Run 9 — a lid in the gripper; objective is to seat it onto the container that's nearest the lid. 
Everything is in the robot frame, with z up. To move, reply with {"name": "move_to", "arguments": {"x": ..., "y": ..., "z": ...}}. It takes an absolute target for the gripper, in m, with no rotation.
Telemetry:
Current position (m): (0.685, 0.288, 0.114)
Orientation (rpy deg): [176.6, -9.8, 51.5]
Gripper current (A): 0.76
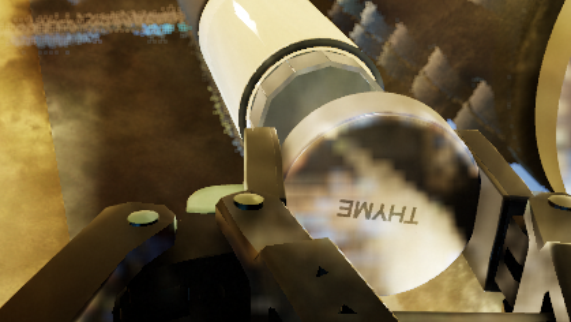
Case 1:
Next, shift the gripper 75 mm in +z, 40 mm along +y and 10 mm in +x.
{"name": "move_to", "arguments": {"x": 0.695, "y": 0.328, "z": 0.189}}
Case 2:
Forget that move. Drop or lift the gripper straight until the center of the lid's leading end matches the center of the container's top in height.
{"name": "move_to", "arguments": {"x": 0.685, "y": 0.288, "z": 0.076}}
